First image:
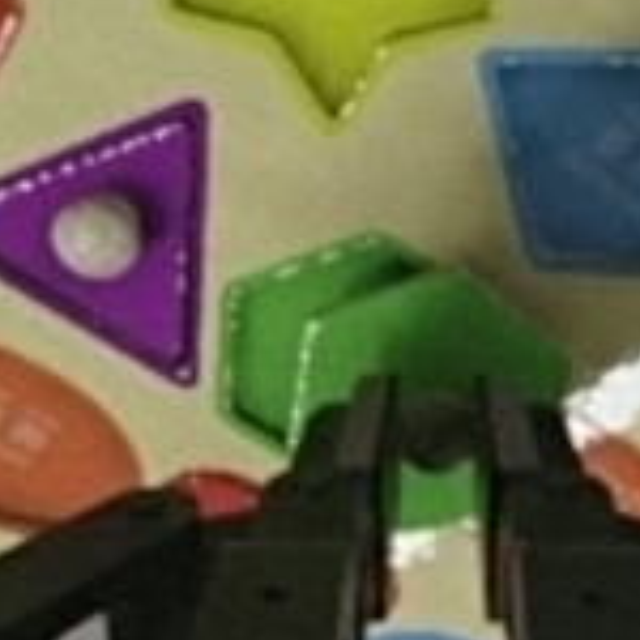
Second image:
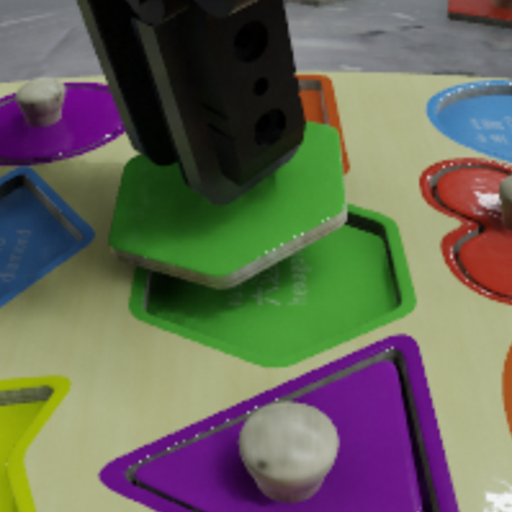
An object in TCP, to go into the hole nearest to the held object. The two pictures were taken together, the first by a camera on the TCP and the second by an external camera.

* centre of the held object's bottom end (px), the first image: x=428, y=402
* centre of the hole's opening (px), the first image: x=360, y=371
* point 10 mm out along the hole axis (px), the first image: x=356, y=406
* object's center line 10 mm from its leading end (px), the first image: x=428, y=428
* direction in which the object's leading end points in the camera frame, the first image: [0.04, -0.29, 0.96]
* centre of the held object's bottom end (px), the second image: x=230, y=195
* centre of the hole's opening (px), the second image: x=271, y=261
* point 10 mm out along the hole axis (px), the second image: x=271, y=216
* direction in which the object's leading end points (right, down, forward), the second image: [0.05, 0.62, 0.78]
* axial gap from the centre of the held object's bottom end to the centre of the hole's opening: 9 mm
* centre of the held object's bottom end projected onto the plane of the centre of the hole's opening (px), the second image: x=231, y=233
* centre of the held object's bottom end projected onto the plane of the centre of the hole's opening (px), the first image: x=429, y=372
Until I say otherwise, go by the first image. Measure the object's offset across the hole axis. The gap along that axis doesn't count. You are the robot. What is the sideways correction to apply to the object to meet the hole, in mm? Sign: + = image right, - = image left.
-12 mm
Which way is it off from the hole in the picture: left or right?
Right
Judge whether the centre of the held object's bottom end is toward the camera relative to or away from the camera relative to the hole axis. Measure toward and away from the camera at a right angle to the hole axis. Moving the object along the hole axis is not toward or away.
toward
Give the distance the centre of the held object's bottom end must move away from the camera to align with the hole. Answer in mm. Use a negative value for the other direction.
1
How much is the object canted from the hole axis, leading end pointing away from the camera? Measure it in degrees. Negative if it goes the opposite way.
13
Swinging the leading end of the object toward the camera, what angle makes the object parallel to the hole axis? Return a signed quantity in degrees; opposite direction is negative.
13
